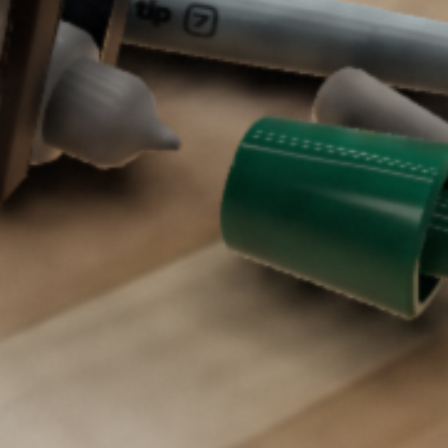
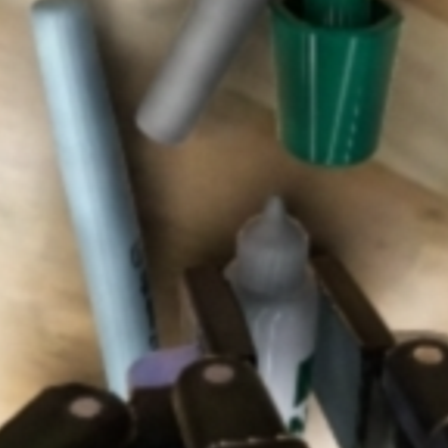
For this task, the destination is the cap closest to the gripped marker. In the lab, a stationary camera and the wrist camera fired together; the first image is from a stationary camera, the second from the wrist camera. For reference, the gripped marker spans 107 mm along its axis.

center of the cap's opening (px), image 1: x=249, y=182
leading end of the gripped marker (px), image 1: x=180, y=146
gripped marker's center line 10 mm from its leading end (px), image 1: x=107, y=115
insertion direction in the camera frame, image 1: [0.89, 0.26, -0.37]
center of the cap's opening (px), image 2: x=328, y=140
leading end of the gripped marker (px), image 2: x=275, y=194
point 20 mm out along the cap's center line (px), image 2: x=318, y=246
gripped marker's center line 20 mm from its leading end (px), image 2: x=267, y=300
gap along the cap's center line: 12 mm
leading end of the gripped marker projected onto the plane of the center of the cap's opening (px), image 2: x=279, y=130
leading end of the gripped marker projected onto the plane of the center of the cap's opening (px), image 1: x=273, y=173
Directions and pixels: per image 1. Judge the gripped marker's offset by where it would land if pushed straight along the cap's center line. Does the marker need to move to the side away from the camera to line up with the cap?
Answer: No
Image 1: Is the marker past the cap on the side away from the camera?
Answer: Yes
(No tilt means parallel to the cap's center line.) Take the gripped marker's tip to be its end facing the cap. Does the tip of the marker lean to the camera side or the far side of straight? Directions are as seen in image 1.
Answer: It leans to the far side, by 4°.
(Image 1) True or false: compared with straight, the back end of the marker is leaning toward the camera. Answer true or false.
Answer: true
